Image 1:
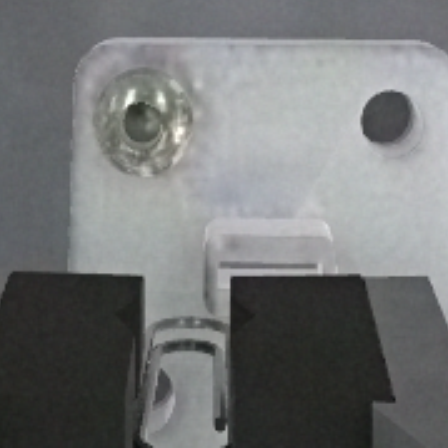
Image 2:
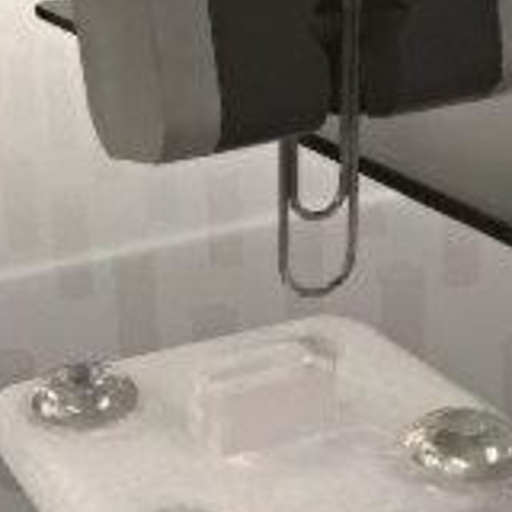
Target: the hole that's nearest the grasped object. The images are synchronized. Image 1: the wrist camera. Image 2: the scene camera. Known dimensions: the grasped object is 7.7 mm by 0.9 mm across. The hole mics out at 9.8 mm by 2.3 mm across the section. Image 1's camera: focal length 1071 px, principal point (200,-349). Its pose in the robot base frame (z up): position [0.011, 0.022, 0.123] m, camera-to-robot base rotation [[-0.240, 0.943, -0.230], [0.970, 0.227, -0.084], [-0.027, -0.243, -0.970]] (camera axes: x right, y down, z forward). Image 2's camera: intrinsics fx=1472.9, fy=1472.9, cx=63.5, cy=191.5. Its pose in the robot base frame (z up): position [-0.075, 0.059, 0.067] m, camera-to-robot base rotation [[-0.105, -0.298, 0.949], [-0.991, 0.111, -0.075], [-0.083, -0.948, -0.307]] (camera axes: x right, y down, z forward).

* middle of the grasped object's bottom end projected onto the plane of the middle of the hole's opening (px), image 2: (318,337)
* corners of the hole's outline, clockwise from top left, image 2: (203,372), (302,349), (315,358), (215,382)
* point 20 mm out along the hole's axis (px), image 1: (279,362)
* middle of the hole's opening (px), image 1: (270,276)
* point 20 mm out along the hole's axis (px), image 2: (249,147)

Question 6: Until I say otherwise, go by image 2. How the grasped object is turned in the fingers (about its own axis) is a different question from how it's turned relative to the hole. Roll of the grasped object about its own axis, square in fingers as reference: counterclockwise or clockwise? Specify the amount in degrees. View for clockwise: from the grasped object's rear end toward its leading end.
0 degrees
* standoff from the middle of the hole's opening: 4 mm
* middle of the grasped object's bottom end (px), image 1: (190,321)

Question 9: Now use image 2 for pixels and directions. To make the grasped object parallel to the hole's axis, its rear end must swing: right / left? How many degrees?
left, 2 degrees

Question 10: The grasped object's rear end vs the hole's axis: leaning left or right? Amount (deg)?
right, 2 degrees
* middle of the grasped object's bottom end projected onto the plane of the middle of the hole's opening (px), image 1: (192,305)
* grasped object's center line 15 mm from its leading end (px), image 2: (319,143)
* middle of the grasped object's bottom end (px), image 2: (317,297)

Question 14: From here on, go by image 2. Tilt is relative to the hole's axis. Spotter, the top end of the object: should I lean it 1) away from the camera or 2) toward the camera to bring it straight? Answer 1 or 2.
1

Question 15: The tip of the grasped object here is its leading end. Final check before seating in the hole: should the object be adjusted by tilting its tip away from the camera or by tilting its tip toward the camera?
It should be adjusted by tilting its tip 6° toward the camera.
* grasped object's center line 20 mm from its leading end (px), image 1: (184,388)
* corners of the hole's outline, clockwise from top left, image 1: (218,262), (322,263), (322,290), (218,289)
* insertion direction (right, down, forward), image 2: [0.08, 0.95, 0.31]

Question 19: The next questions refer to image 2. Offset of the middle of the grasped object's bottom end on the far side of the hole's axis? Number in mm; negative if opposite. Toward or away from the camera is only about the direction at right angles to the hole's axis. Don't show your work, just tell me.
6

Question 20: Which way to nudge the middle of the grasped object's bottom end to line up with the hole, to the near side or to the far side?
near side
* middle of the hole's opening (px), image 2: (259,365)

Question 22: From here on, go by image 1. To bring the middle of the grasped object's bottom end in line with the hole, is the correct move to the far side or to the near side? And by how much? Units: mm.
near side, 3 mm

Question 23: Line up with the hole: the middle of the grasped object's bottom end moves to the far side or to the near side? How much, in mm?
near side, 3 mm
